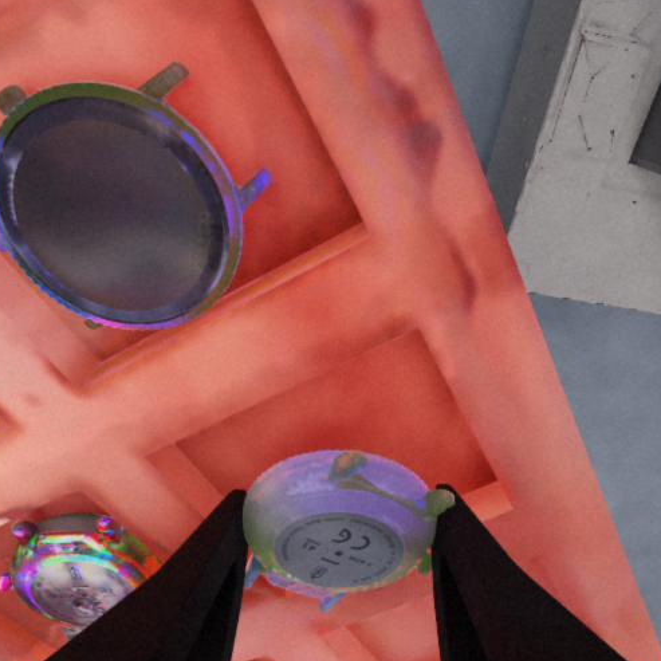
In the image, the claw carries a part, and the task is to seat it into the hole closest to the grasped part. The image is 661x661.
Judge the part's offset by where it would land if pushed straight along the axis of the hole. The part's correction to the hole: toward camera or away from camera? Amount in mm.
Toward camera, 0.9 mm.
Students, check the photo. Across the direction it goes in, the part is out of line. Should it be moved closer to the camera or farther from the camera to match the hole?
Closer
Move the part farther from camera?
No
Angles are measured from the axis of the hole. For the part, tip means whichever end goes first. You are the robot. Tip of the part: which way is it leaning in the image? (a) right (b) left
a
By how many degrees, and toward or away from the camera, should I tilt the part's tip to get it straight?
7 degrees, away from the camera.
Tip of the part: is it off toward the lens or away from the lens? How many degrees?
Toward the lens, 7°
